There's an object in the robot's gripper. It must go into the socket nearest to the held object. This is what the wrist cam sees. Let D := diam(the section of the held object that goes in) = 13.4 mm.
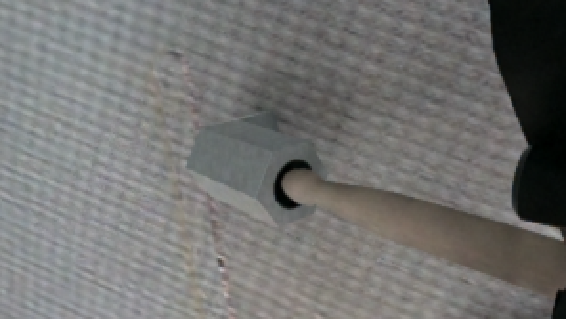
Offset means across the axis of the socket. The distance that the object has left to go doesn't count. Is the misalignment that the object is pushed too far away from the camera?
No

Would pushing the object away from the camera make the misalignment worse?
No

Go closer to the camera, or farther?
Farther.

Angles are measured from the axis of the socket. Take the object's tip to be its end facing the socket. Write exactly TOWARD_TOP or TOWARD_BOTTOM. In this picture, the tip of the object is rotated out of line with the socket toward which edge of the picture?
TOWARD_BOTTOM

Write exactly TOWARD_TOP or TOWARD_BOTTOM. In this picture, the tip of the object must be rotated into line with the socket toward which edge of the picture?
TOWARD_TOP
